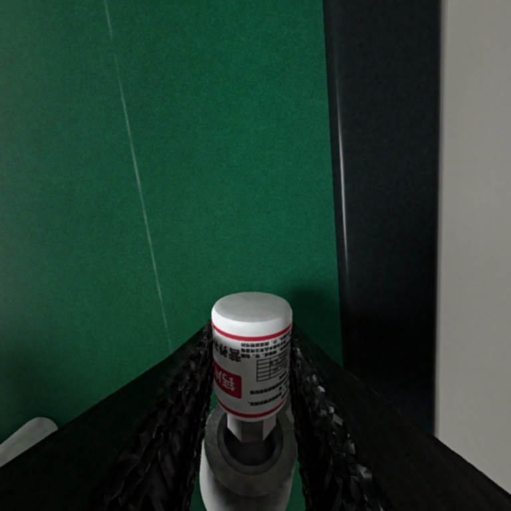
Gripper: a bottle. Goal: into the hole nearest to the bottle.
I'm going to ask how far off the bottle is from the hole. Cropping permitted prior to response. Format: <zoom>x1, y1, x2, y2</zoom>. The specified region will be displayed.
<zoom>150, 250, 390, 490</zoom>
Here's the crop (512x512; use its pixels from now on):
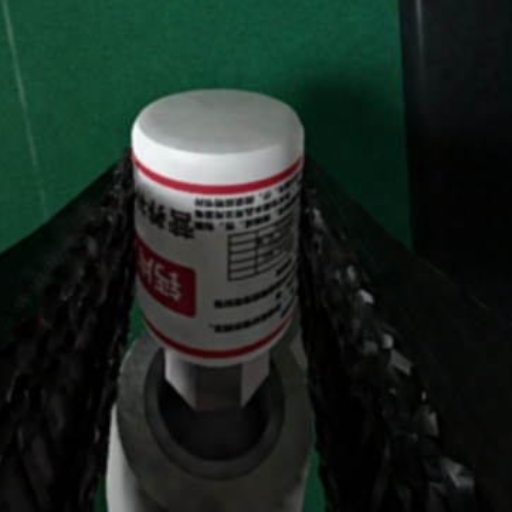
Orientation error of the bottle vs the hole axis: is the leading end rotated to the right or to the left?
right
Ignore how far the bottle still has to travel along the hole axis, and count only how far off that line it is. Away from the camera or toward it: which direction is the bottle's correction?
Toward the camera.
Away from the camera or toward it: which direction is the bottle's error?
Away from the camera.
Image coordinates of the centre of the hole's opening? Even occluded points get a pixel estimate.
(214, 387)
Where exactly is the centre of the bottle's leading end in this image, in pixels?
(217, 354)
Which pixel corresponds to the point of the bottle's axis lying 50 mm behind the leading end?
(218, 151)
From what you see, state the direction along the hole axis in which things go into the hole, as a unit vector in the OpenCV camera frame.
[-0.11, 0.98, 0.13]
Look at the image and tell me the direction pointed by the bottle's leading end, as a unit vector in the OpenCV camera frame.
[-0.01, 0.99, 0.13]
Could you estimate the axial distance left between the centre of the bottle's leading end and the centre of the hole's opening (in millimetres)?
3.3 mm
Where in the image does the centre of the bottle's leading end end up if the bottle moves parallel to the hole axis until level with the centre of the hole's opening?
(215, 366)
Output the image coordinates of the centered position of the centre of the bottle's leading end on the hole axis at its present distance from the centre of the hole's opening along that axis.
(216, 374)
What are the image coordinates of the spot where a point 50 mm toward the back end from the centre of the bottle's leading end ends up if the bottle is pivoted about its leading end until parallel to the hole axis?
(242, 153)
